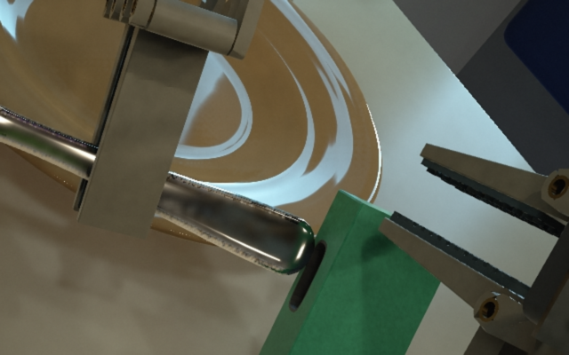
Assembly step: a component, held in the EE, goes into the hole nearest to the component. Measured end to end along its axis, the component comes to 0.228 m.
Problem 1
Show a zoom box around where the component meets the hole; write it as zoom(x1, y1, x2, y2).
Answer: zoom(100, 105, 350, 355)
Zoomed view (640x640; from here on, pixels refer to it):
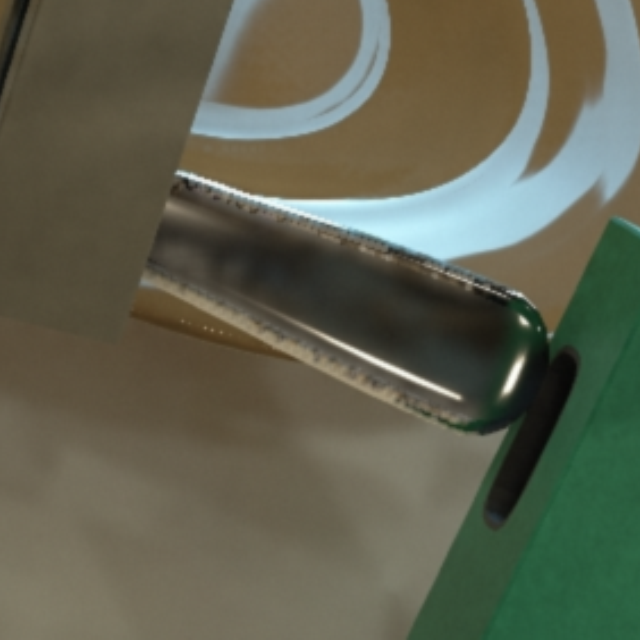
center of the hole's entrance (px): [531, 438]
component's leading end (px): [536, 383]
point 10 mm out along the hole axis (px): [462, 409]
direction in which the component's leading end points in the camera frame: [0.86, 0.39, 0.33]
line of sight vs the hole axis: 67°
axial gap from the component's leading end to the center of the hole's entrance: 1 mm
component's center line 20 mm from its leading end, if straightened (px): [398, 323]
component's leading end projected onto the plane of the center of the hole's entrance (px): [543, 385]
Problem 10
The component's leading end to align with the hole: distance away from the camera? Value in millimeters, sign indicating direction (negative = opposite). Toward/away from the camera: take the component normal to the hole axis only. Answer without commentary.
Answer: -3
